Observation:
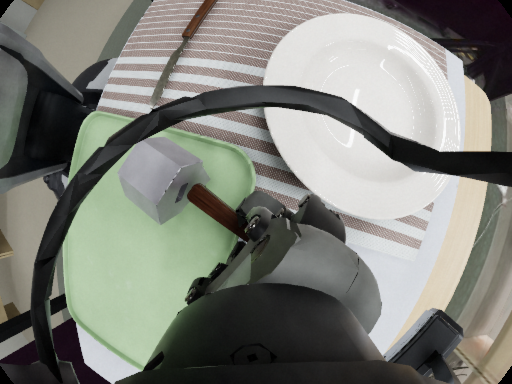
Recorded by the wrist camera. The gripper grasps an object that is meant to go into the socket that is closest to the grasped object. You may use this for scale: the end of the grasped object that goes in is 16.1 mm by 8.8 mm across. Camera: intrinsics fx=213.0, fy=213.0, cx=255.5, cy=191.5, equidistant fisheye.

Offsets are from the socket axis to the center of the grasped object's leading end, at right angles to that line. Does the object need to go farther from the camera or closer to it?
Closer to the camera, by 4.4 mm.
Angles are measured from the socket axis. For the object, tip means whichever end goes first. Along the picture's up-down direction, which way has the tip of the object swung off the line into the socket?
Upward
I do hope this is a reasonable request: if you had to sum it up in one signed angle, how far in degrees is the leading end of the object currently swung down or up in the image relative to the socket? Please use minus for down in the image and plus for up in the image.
+3°
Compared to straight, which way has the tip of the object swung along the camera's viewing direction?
Toward the camera
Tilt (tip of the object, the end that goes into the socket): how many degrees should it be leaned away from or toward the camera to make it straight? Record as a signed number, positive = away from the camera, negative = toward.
12°
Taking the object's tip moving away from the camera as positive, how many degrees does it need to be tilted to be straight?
12°
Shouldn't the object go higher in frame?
No
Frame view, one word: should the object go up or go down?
down
